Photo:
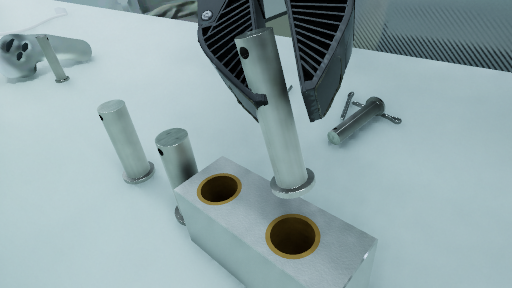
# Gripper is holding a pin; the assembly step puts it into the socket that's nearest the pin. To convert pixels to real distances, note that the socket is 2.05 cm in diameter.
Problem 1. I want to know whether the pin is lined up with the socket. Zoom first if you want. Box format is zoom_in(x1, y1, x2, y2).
zoom_in(170, 0, 450, 280)
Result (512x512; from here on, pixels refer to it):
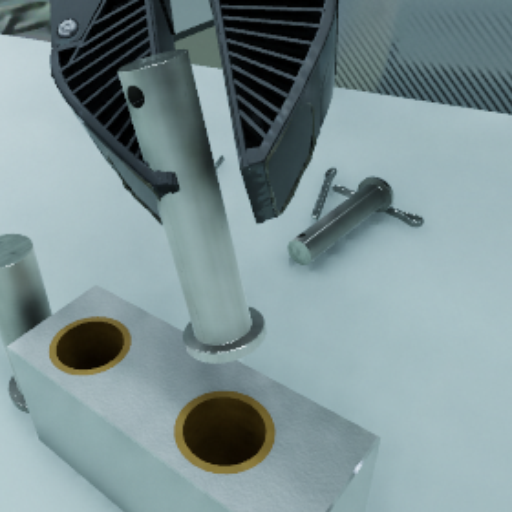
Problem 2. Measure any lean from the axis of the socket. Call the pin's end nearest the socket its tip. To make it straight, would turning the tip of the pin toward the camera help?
No
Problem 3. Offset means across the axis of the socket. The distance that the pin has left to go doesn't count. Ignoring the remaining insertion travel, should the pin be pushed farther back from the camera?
No.
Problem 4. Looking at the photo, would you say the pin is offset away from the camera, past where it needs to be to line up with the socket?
Yes
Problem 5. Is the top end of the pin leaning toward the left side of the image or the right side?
Left side
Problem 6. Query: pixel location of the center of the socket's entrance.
(224, 429)
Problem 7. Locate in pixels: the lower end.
(225, 337)
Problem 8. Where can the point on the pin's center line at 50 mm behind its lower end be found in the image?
(171, 131)
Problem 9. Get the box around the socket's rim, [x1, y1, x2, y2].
[182, 397, 265, 465]
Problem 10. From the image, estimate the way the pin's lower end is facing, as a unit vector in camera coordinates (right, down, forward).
[0.26, 0.86, 0.44]
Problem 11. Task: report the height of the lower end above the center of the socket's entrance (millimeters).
24.3 mm
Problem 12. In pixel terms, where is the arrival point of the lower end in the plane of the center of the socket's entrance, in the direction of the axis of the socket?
(228, 405)
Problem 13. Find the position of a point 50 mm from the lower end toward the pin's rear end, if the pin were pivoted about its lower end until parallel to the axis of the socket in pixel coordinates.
(217, 136)
